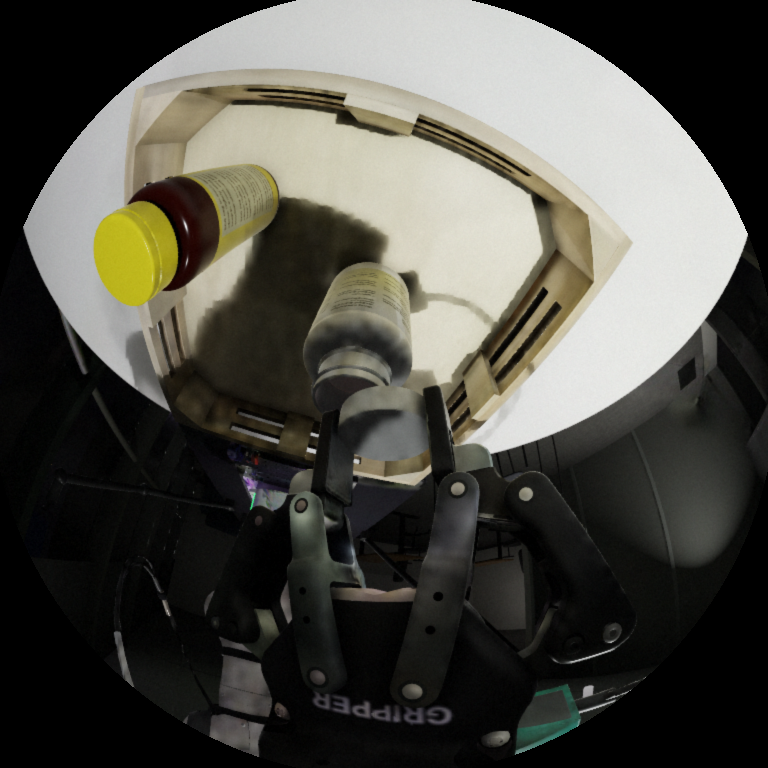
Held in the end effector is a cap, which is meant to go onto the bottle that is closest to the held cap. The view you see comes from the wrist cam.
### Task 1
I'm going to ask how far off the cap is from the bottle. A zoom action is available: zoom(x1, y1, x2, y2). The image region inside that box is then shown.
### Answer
zoom(290, 260, 530, 500)
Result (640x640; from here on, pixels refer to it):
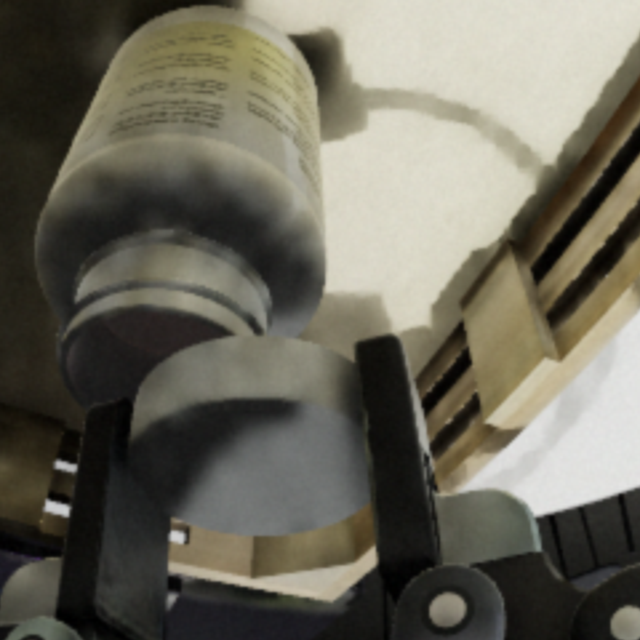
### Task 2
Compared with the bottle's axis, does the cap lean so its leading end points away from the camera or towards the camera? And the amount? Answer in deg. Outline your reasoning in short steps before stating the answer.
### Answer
If it were straight, the cap would be seen about 53° from end-on
It's seen about 53° from end-on
Its tail end leans 53 - 53 = 0°
So: 0°
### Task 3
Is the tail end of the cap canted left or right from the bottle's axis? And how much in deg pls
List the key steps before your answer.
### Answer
Leading end at (259, 420)
10 mm back along its center line: (257, 472)
If it were straight, that would be at (256, 471)
The difference has a component of 1.3 px right
At about 6.51 px/mm, that's 1.3 / 6.51 = 0.2 mm
Its tail end leans asin(0.2 / 10) = 1° that way, so its leading end points left
So: right, 1°
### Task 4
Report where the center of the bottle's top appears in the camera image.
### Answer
(159, 380)
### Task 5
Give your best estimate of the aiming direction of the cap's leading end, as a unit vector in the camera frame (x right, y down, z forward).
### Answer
[0.03, -0.72, 0.69]
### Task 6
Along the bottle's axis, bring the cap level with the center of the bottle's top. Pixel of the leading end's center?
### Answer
(260, 390)
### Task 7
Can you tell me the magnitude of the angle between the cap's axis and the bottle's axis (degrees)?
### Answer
1°
